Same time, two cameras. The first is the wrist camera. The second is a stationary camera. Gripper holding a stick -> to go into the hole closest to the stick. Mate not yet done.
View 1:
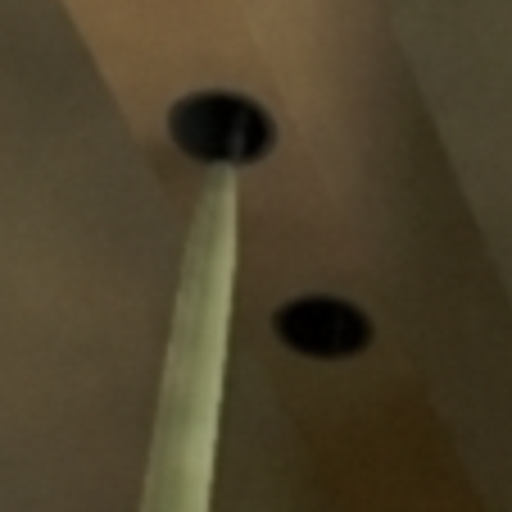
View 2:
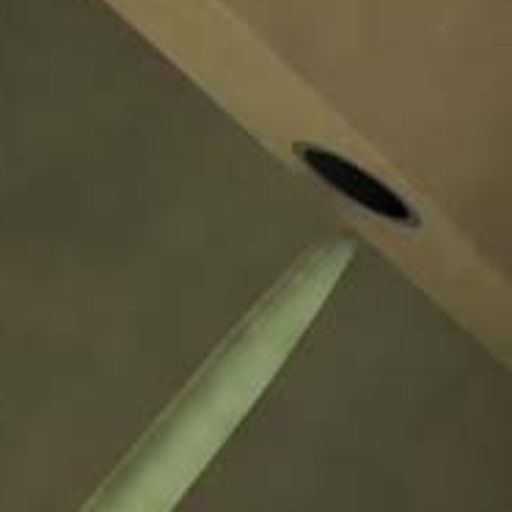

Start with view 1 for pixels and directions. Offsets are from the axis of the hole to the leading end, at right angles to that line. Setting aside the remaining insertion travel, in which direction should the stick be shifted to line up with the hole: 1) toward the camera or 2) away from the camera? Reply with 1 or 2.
1
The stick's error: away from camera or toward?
Away from the camera.
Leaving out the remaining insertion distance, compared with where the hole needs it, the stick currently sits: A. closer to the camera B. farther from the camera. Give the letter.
B
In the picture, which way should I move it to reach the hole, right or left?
left
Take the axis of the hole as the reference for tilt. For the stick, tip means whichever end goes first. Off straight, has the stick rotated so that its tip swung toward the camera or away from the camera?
Away from the camera
